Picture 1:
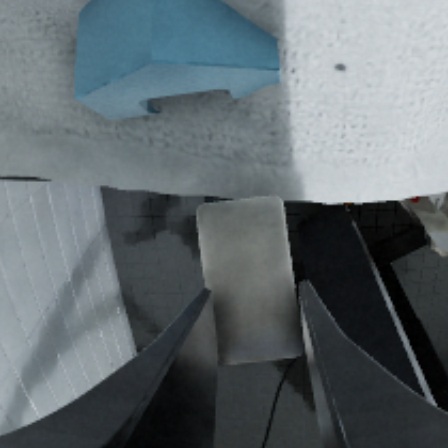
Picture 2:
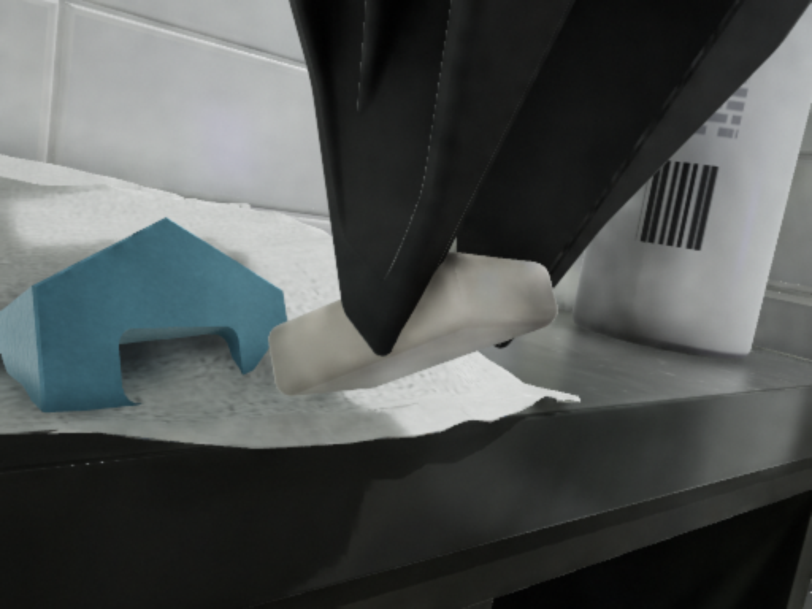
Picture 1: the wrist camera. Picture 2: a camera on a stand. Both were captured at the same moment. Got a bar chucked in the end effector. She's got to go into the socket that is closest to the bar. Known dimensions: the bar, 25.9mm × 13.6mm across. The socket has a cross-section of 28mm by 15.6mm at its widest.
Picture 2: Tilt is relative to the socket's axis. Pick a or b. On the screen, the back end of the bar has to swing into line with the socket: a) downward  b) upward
a

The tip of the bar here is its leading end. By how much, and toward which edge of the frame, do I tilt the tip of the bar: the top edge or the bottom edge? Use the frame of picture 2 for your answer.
2.4° toward the top edge
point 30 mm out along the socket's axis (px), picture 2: (260, 332)
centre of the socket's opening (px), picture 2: (184, 362)
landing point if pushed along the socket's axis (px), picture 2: (238, 385)
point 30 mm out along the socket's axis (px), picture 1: (194, 202)

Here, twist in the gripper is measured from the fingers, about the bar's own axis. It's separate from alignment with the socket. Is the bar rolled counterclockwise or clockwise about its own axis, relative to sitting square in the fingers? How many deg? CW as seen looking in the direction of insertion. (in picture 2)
clockwise, 0.1°
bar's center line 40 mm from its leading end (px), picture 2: (473, 301)
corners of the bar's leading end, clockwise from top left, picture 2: (262, 330), (359, 329), (370, 388), (272, 396)
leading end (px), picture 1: (239, 200)

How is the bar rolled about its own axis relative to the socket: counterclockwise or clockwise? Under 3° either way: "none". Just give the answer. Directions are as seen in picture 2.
none

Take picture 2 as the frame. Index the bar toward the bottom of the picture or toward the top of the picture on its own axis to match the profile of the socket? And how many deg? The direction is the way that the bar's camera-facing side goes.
down, 1.0°
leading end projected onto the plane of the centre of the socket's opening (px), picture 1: (229, 102)

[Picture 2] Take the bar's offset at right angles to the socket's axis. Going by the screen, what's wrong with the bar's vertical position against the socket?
It's low

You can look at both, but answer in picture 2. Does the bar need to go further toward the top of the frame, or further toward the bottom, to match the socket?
Further toward the top
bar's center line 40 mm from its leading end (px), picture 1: (258, 333)

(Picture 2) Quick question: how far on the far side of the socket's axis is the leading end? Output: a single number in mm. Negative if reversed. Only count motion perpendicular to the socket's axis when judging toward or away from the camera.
10.6

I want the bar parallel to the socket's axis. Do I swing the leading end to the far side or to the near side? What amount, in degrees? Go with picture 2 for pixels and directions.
far side, 1.5°
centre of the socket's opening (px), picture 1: (186, 101)
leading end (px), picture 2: (319, 360)
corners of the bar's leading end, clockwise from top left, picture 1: (194, 203), (279, 192), (280, 197), (203, 207)

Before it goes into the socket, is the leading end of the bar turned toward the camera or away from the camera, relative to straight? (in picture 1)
away

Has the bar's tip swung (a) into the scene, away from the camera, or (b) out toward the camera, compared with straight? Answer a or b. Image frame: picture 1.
a
